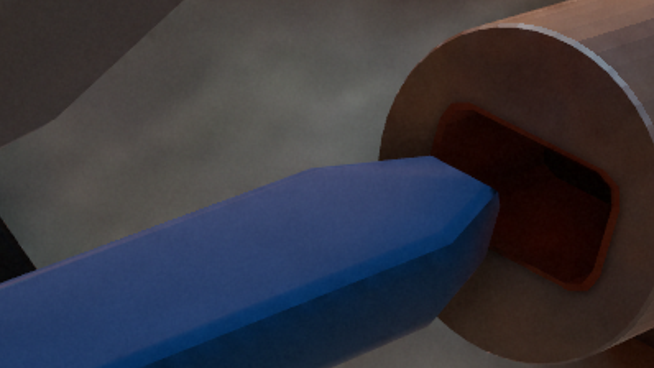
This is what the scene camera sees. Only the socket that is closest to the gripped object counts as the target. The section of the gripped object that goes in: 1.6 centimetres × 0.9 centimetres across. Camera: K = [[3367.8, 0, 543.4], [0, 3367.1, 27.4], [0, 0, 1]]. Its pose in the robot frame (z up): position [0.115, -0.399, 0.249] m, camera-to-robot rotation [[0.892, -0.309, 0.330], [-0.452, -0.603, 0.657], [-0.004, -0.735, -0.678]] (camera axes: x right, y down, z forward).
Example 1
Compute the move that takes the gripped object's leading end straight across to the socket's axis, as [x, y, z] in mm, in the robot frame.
[3.0, -3.1, 2.6]
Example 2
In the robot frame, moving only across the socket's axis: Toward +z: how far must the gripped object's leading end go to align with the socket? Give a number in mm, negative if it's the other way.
3
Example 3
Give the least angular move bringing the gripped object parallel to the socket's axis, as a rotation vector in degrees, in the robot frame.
[-1, 1, 0]
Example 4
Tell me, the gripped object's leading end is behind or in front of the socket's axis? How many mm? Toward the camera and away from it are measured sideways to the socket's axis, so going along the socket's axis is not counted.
5 mm behind
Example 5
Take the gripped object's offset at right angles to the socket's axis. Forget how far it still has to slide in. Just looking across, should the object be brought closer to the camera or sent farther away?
closer
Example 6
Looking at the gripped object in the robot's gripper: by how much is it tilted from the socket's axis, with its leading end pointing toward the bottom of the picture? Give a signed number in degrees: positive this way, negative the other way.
-1
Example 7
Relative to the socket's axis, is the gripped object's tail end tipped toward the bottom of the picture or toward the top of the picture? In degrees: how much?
1 degree down
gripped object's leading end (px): (455, 212)
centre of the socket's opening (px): (519, 196)
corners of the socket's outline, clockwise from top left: (452, 99), (619, 183), (586, 294), (422, 208)
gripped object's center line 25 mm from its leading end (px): (284, 280)
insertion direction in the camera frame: [0.53, -0.16, 0.83]
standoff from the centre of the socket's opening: 3 mm
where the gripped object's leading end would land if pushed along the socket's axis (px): (472, 206)
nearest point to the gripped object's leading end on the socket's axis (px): (502, 202)
